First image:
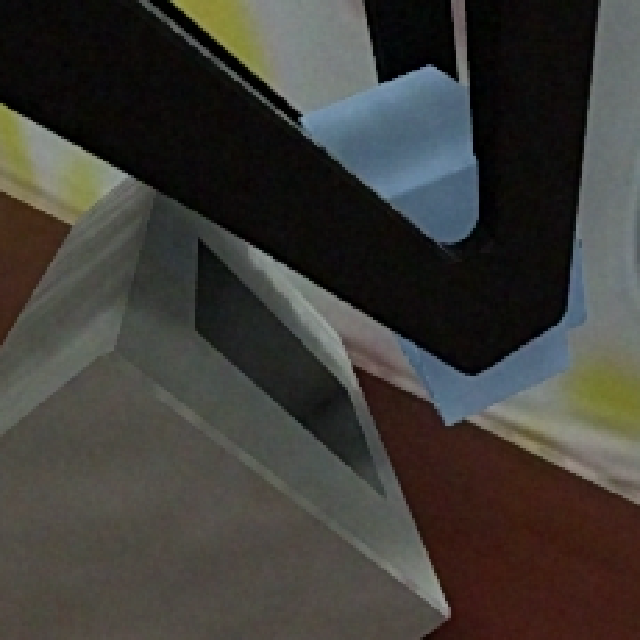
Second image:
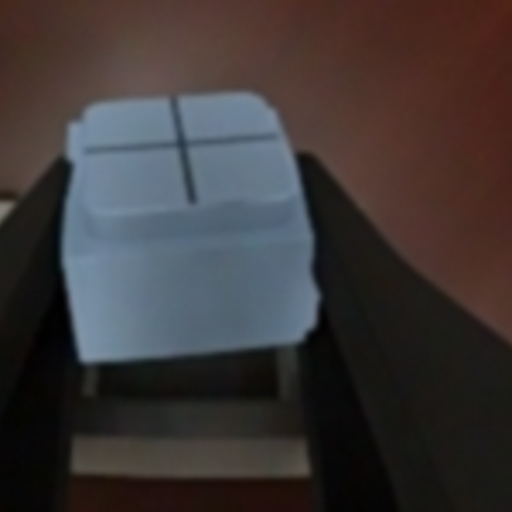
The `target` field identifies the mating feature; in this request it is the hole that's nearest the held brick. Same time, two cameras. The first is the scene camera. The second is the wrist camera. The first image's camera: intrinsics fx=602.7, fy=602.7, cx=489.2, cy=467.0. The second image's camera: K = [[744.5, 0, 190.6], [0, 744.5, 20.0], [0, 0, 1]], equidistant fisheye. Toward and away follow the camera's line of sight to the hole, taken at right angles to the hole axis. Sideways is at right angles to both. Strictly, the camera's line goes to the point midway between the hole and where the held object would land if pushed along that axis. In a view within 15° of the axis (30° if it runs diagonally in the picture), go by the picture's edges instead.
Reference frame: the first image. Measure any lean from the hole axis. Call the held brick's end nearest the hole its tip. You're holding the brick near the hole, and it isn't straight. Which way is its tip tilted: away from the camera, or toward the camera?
toward

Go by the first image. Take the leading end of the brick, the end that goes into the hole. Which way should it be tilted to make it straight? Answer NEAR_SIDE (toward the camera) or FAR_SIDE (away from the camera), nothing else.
FAR_SIDE

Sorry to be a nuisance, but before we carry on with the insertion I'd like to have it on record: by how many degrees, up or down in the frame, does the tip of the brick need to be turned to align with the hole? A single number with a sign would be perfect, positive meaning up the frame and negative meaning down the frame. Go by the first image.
-13°

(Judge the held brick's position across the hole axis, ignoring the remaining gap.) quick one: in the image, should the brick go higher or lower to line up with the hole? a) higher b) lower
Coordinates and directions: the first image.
b

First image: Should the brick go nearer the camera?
No
